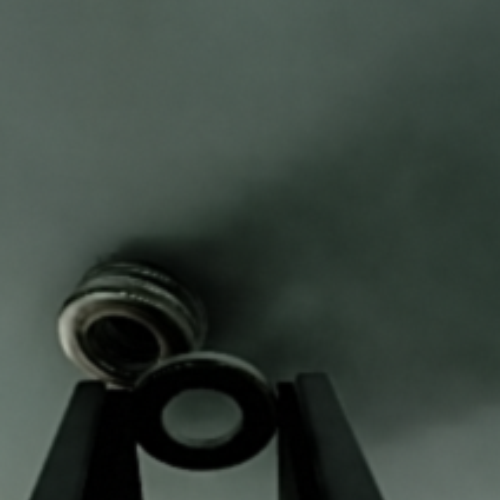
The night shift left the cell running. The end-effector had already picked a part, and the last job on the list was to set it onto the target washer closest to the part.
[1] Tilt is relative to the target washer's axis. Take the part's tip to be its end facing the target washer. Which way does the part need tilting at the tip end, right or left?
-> Right

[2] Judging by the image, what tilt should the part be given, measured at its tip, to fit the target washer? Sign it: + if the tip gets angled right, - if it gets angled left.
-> 11°

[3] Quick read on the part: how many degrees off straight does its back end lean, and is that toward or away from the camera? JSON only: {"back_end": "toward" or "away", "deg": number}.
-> {"back_end": "toward", "deg": 10}

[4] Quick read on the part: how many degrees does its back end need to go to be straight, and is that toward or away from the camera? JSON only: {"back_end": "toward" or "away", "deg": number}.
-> {"back_end": "away", "deg": 10}

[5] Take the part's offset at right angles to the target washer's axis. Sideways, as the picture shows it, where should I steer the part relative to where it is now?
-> Further left

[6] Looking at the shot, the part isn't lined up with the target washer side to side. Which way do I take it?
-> Left

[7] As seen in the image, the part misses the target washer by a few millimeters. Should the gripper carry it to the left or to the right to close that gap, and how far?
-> To the left, 13.0 mm
